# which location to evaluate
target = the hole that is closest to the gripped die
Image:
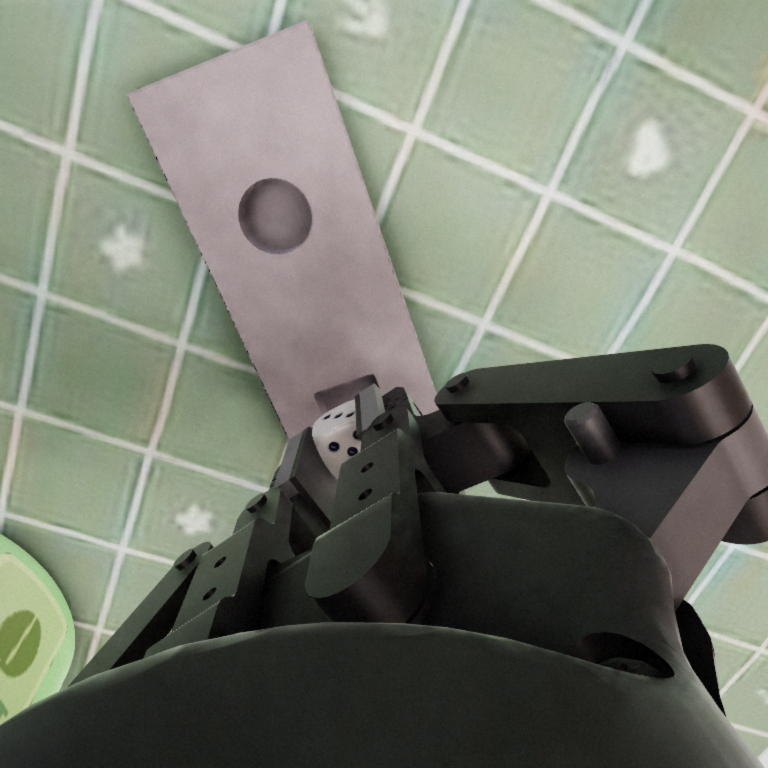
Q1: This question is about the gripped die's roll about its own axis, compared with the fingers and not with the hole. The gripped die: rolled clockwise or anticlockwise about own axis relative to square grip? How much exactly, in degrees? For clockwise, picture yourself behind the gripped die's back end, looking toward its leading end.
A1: 7 deg clockwise
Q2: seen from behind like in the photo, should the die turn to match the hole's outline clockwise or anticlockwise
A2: clockwise
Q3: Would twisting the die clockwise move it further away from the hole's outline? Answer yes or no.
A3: No
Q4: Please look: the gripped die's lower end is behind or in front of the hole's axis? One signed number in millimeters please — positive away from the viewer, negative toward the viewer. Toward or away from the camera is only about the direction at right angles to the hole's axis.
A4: -4.2
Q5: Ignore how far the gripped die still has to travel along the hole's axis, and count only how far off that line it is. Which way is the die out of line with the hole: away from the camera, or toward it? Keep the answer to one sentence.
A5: It is out of line toward the camera.
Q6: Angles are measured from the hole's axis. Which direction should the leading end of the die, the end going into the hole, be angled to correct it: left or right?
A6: right
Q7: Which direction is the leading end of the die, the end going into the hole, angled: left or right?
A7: left
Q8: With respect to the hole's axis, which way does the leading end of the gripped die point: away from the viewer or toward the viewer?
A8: Away
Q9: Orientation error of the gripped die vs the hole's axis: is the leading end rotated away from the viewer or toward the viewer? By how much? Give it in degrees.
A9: 5 deg away
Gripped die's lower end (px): (350, 428)
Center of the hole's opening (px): (354, 411)
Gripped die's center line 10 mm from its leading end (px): (351, 441)
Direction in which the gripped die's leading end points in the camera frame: [-0.08, -0.30, 0.95]
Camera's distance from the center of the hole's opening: 19.3 cm
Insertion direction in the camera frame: [-0.03, -0.37, 0.93]
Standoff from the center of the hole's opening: 22.3 mm
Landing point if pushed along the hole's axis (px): (352, 399)
